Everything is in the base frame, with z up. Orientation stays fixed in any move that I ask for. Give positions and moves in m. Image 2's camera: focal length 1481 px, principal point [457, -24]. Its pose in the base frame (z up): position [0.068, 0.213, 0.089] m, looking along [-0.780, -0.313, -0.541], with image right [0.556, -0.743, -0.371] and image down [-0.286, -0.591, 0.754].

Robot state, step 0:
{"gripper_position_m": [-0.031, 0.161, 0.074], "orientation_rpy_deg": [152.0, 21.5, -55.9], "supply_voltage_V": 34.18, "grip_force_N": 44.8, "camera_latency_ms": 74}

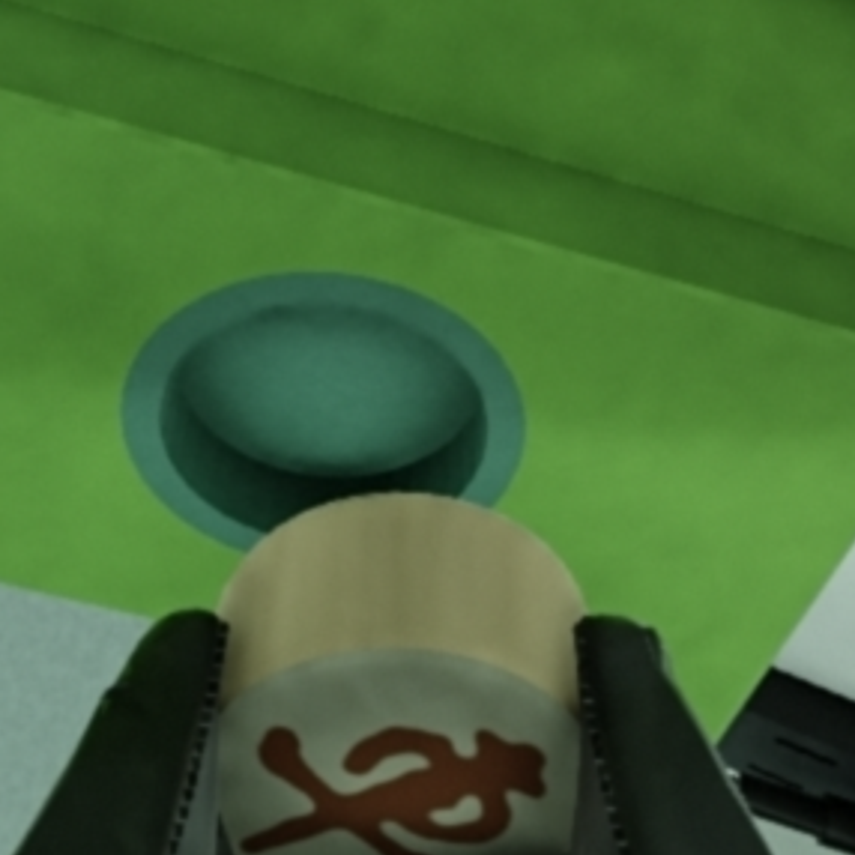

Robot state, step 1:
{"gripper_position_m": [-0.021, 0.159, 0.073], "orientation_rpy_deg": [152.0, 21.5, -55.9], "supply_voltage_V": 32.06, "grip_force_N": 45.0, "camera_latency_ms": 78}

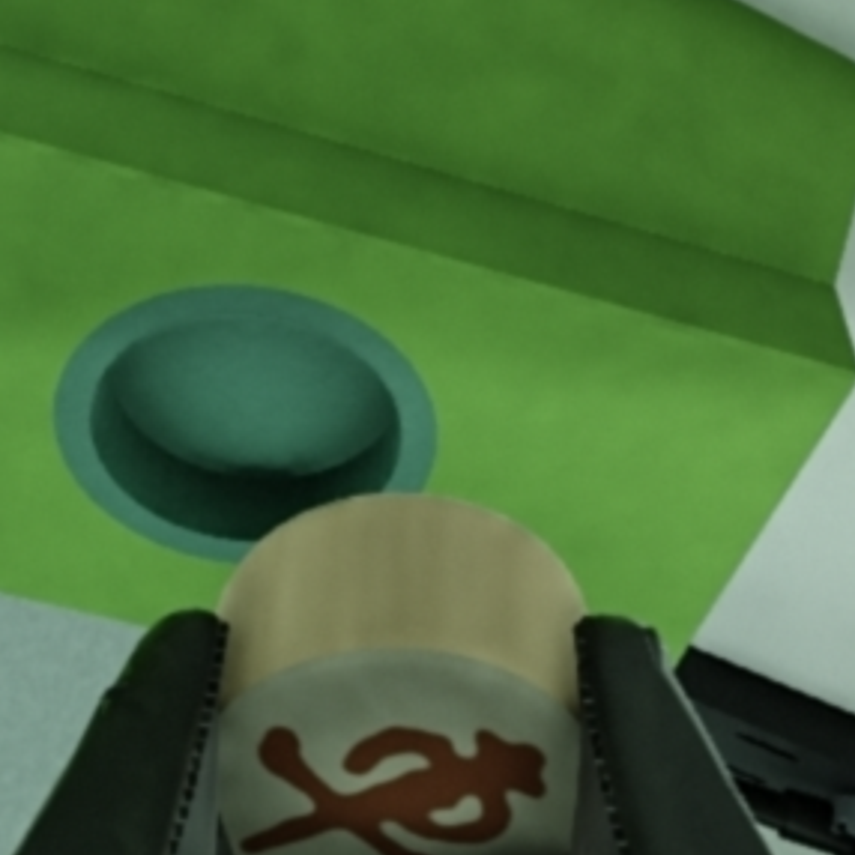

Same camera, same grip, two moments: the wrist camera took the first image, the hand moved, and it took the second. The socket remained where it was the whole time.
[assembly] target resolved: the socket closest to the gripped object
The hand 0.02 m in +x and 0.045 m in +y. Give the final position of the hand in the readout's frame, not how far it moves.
[-0.001, 0.204, 0.073]
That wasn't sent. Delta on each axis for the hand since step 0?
[0.010, -0.002, -0.001]
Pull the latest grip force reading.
45.0 N
